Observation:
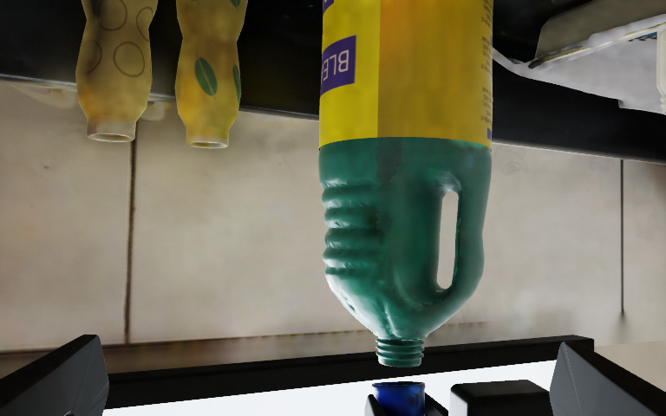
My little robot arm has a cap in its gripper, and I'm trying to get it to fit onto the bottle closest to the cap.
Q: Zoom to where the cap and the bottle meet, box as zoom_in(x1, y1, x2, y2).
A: zoom_in(340, 316, 440, 416)
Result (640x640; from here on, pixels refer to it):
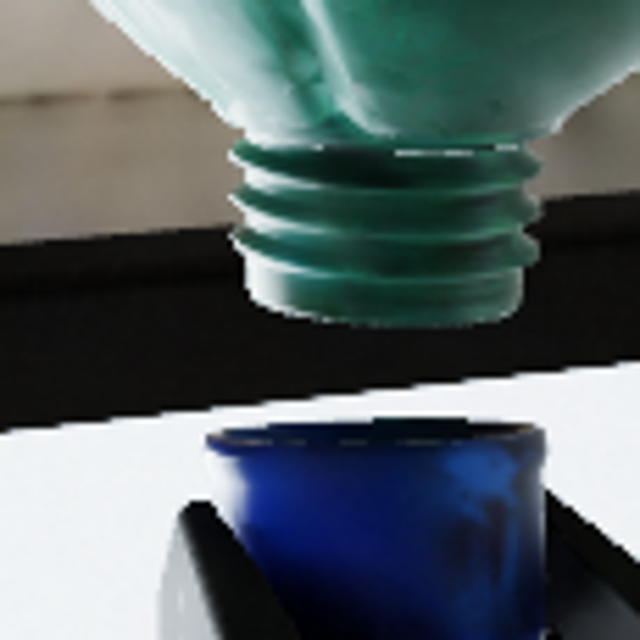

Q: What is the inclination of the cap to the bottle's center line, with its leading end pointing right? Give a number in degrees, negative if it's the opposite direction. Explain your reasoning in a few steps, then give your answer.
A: Leading end at (373, 430)
10 mm back along its center line: (379, 534)
If it were straight, that would be at (371, 531)
The difference has a component of 7.5 px right
At about 10.02 px/mm, that's 7.5 / 10.02 = 0.7 mm
Its rear end leans asin(0.7 / 10) = 4° that way, so its leading end points left
Answer: -4

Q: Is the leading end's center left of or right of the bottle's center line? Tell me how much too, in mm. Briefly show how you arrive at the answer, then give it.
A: Leading end at (373, 430), bottle at (383, 297)
Gap along the axis ≈ 13.8 mm
Pushed straight on, it lands at (376, 292)
Its miss has a component of 7.5 px left
Scale that way ≈ 10.0 px/mm
Offset = 7.5 / 10.0 = 0.8 mm
Answer: Left, 0.8 mm

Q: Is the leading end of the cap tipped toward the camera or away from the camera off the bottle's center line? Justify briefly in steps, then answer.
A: Leading end at (373, 430)
10 mm back along its center line: (379, 534)
If it were straight, that would be at (371, 531)
The difference has a component of 4.3 px toward the camera
At about 2.7 px/mm, that's 4.3 / 2.7 = 1.6 mm
Its rear end leans asin(1.6 / 10) = 9° that way, so its leading end points away from the camera
Answer: Away
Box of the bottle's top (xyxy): [247, 269, 520, 327]
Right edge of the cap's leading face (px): (547, 426)
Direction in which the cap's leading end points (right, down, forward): [-0.03, -0.98, 0.22]
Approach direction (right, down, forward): [0.03, -1.00, 0.05]
